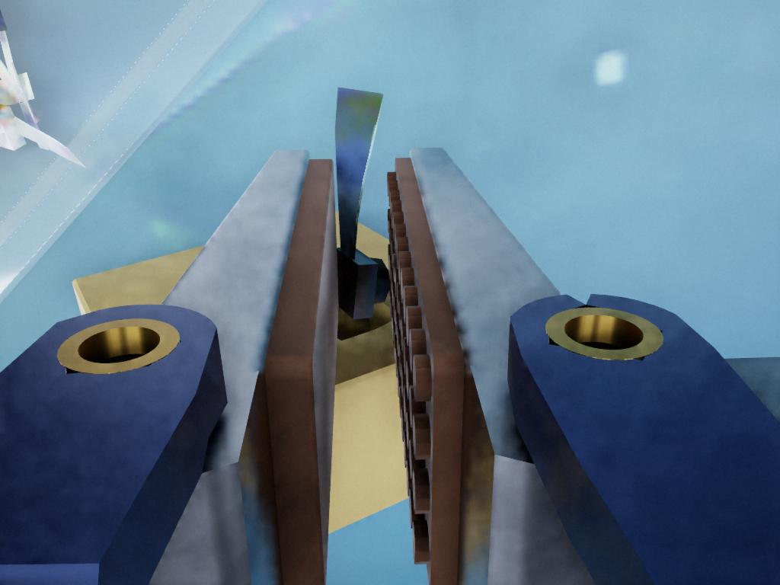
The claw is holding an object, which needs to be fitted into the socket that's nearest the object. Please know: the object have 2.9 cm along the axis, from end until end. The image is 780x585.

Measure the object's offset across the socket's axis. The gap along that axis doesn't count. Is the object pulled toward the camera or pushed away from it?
pulled
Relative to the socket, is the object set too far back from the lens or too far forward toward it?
Too far forward toward the lens, 7 mm.
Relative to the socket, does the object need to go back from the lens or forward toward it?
Back from the lens, 7 mm.
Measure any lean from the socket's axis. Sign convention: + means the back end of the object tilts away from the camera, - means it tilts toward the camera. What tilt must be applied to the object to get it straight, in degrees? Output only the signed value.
-3
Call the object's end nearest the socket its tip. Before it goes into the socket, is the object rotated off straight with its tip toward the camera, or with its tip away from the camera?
It's rotated with its tip toward the camera.
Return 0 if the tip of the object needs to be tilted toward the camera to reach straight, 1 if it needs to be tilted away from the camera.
1
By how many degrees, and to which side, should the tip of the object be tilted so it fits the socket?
11° to the right
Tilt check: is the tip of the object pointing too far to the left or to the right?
left
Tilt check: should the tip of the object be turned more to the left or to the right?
right
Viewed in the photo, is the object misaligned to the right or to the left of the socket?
Right
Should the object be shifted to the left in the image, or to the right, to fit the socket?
It should be shifted to the left.
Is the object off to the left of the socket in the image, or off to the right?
It's off to the right.
